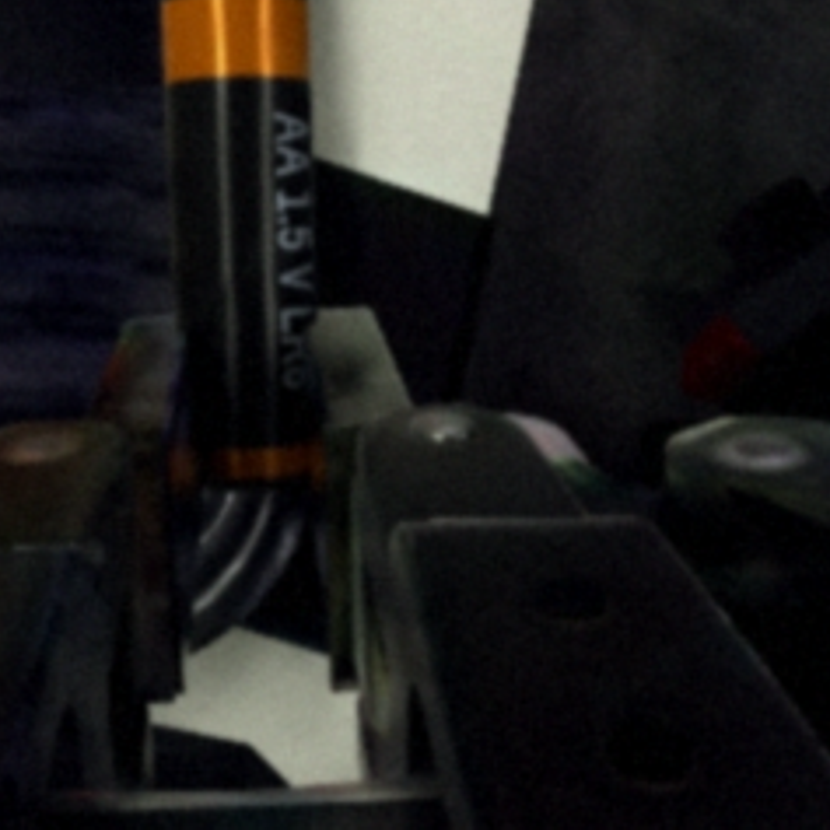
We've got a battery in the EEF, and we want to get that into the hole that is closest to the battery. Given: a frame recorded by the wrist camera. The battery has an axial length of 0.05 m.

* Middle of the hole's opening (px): (191, 795)
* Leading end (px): (252, 490)
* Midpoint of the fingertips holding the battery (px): (248, 407)
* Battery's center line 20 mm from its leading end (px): (247, 293)
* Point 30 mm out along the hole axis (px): (267, 526)
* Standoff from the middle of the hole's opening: 32.6 mm
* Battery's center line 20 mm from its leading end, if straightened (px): (304, 301)
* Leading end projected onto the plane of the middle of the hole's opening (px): (171, 779)
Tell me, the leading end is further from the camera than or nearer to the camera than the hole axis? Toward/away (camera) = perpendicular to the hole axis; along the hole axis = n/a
Further
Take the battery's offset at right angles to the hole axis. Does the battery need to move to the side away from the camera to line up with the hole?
No
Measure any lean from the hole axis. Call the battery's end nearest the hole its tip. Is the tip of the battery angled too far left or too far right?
Too far right
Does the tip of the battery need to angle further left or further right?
Further left
